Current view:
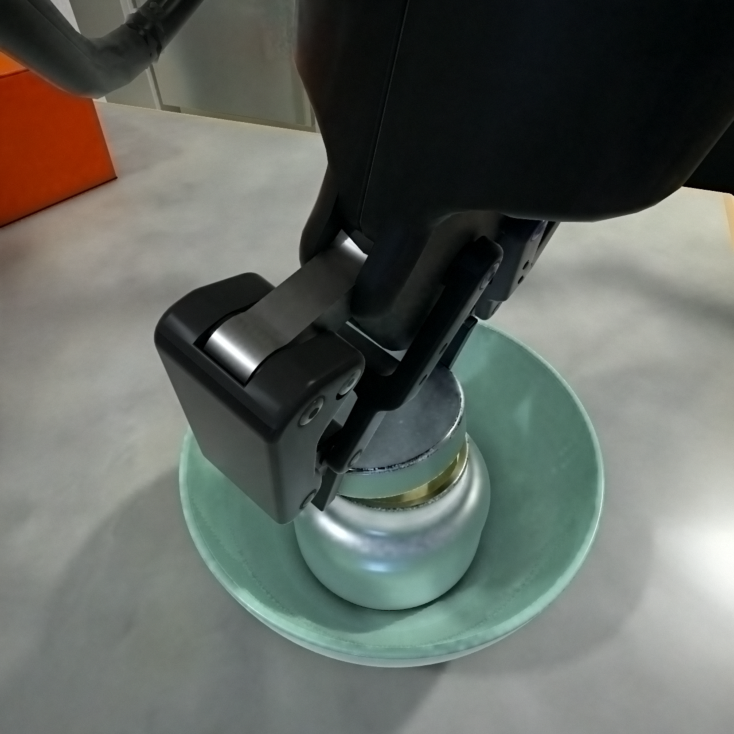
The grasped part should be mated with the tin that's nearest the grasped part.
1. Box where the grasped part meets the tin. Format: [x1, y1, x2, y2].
[260, 290, 560, 590]
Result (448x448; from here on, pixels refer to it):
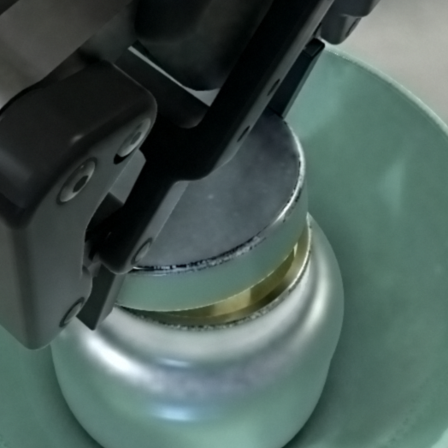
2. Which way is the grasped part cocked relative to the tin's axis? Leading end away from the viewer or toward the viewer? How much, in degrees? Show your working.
Leading end at [176, 204]
10 mm back along its center line: [170, 175]
If it were straight, that would be at [176, 179]
The difference has a component of 3.6 px away from the viewer
At about 3.28 px/mm, that's 3.6 / 3.28 = 1.1 mm
Its top leans asin(1.1 / 10) = 6° that way, so its leading end points toward the viewer
Final answer: Toward, 6 deg
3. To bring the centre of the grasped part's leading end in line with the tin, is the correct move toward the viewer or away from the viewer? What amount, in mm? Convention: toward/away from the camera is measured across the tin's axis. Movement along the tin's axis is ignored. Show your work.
Leading end at [176, 204], tin at [194, 223]
Gap along the axis ≈ 5.5 mm
Pushed straight on, it lands at [176, 218]
Its miss has a component of 4.8 px away from the viewer
Scale that way ≈ 3.26 px/mm
Offset = 4.8 / 3.26 = 1.5 mm
Final answer: Toward, 1.5 mm
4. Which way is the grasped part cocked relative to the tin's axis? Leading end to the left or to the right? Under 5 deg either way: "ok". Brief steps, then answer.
Leading end at [176, 204]
10 mm back along its center line: [170, 175]
If it were straight, that would be at [176, 179]
The difference has a component of 5.9 px to the left
At about 4.22 px/mm, that's 5.9 / 4.22 = 1.4 mm
Its top leans asin(1.4 / 10) = 8° that way, so its leading end points to the right
Final answer: Right
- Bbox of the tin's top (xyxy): [76, 137, 312, 330]
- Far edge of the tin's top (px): [196, 136]
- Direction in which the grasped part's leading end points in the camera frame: [0.14, 0.76, 0.63]
